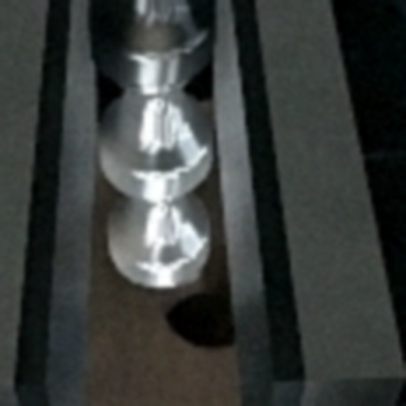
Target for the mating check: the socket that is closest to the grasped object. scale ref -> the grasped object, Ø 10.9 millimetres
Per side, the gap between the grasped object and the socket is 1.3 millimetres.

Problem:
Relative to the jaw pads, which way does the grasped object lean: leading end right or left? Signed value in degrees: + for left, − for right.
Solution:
0

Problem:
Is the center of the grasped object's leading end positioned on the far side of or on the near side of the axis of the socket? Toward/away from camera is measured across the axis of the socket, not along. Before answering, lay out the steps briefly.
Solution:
Leading end at (159,244), socket at (212,294)
Gap along the axis ≈ 21.4 mm
Pushed straight in, it lands at (160,296)
Its miss has a component of 5.8 px to the near side
Scale that way ≈ 7.7 px/mm
Offset = 5.8 / 7.7 = 0.8 mm
Answer: Near side

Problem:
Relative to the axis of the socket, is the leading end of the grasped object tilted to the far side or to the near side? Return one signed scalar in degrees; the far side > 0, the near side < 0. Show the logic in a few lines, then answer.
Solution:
If it were straight, the grasped object would be seen about 18° from end-on
It's seen about 32° from end-on
Its back end leans 32 - 18 = 14° to the far side, so its leading end points to the near side
Answer: -14

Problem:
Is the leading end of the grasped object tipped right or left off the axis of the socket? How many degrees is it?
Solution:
2° right

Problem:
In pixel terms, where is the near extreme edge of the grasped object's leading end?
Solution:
(154,289)

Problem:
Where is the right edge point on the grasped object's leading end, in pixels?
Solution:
(209,247)

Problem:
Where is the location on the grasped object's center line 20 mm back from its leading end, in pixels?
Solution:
(155,132)

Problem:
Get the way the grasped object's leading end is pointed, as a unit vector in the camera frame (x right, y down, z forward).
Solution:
[0.03, 0.67, 0.75]

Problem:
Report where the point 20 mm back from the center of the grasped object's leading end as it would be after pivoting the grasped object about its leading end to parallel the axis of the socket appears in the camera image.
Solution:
(158,177)
